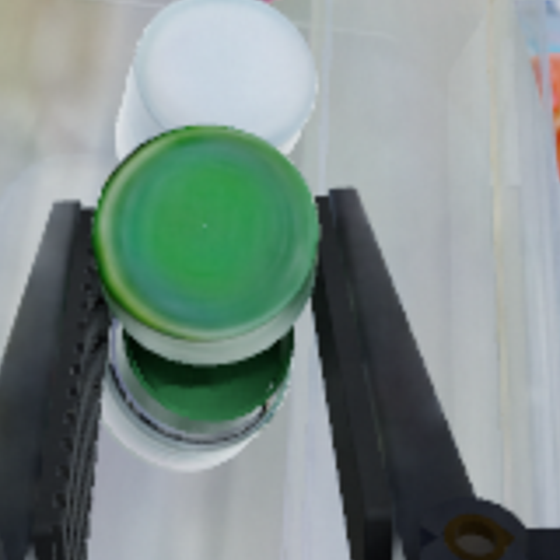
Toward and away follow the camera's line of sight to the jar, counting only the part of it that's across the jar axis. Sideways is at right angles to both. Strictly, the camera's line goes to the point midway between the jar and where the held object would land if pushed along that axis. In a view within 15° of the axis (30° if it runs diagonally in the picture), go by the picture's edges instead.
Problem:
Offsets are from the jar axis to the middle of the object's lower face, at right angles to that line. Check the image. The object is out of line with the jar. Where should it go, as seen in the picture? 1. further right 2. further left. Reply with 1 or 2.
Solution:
1
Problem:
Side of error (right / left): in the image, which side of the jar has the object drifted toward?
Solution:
Left
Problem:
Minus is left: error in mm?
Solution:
-6.2 mm
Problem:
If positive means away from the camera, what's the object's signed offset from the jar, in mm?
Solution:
+5.3 mm
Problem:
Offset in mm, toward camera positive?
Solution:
-5.3 mm
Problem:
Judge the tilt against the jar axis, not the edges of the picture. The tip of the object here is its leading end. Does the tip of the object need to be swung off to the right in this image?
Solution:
No.
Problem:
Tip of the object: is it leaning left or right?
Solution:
Right.
